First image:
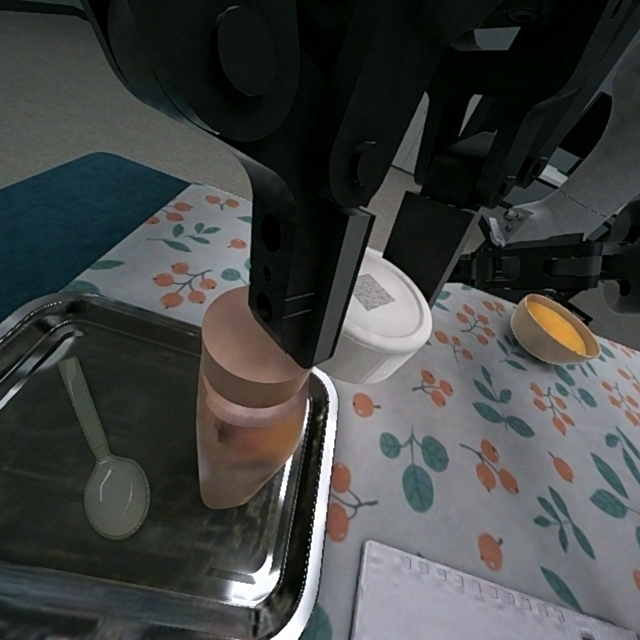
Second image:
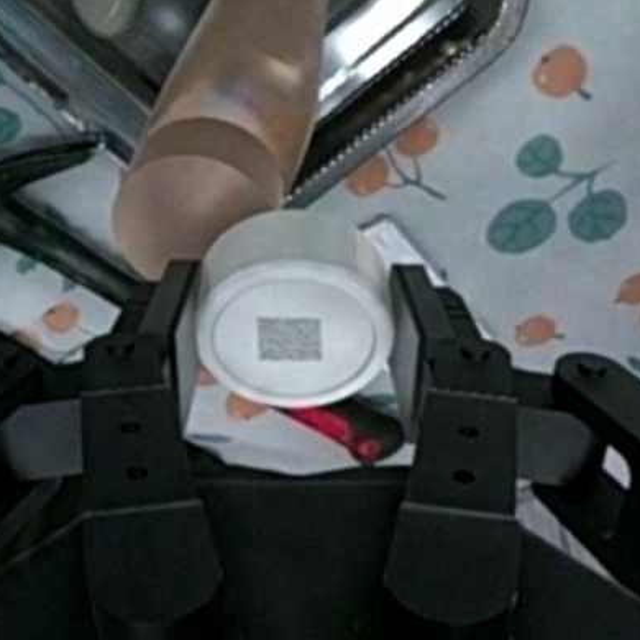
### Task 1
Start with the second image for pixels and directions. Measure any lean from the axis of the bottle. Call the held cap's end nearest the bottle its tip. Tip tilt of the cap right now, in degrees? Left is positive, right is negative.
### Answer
+3°

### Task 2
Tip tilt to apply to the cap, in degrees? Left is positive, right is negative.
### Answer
-3°

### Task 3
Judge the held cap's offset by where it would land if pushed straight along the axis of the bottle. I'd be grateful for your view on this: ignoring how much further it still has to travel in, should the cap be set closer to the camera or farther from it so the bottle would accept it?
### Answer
closer

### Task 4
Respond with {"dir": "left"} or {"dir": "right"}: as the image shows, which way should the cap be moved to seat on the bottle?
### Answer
{"dir": "left"}

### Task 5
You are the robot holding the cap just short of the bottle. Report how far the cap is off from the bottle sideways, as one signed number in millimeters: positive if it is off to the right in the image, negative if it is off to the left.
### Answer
+23.9 mm

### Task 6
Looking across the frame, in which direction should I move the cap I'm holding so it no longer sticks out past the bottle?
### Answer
To the left.
